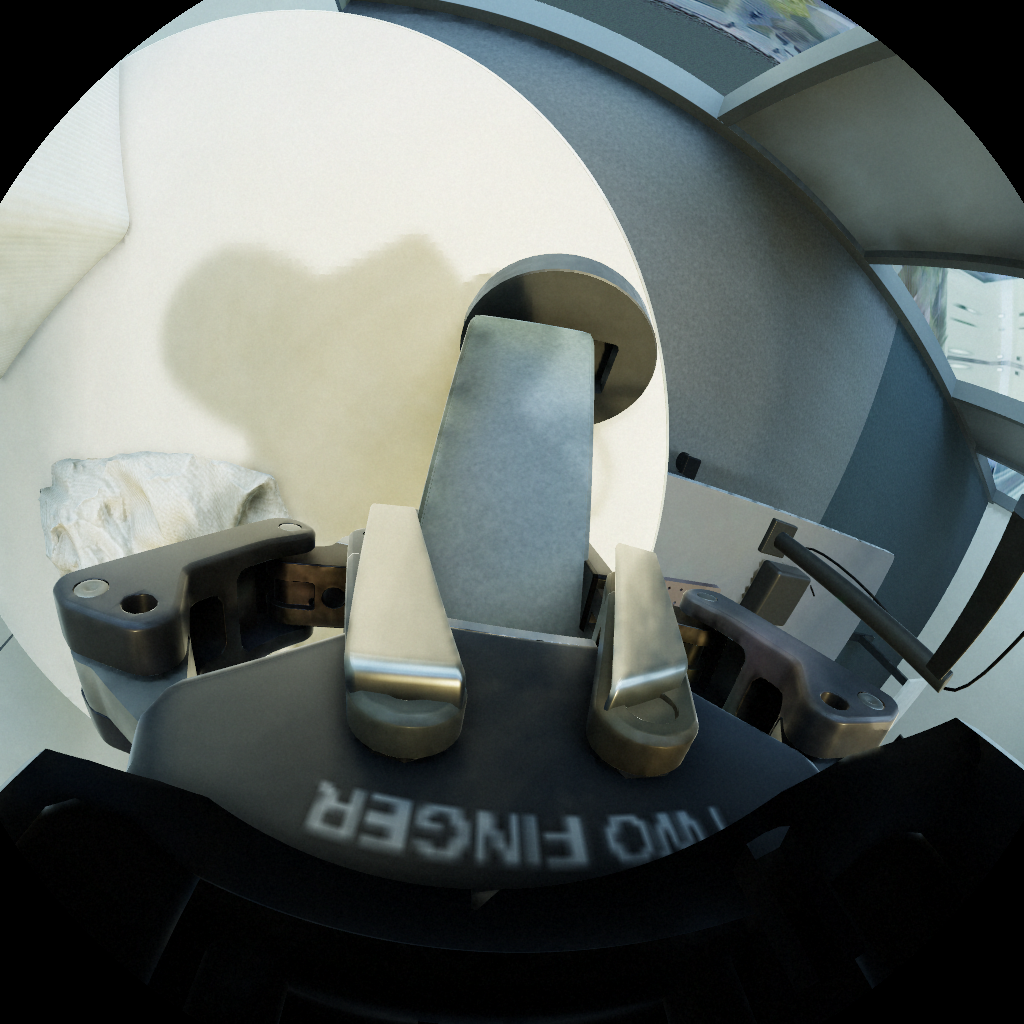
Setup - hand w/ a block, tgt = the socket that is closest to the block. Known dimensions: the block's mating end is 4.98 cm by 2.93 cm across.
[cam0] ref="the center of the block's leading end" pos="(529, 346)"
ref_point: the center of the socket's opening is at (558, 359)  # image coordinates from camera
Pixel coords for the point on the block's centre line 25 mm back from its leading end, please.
(523, 388)

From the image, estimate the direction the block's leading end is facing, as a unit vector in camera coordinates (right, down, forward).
[0.12, -0.90, 0.42]

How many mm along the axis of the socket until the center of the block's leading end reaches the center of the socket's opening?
13.8 mm

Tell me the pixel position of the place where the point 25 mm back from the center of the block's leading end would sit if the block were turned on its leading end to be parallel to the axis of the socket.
(525, 382)

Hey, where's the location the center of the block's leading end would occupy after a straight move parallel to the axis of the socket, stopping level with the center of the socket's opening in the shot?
(531, 329)

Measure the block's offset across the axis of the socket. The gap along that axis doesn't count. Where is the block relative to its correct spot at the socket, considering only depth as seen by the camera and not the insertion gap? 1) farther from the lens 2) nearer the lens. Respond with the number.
2

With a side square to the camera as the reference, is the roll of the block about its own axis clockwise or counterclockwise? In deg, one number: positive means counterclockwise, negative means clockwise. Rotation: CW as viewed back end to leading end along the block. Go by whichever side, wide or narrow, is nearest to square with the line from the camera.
-2

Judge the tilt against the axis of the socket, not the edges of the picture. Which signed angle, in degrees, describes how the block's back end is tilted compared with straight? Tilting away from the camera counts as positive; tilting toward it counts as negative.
+8°

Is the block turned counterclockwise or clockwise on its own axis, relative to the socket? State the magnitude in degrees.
counterclockwise, 1°

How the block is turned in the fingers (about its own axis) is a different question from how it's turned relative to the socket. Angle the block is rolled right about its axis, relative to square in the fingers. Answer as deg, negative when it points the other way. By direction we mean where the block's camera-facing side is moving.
-3
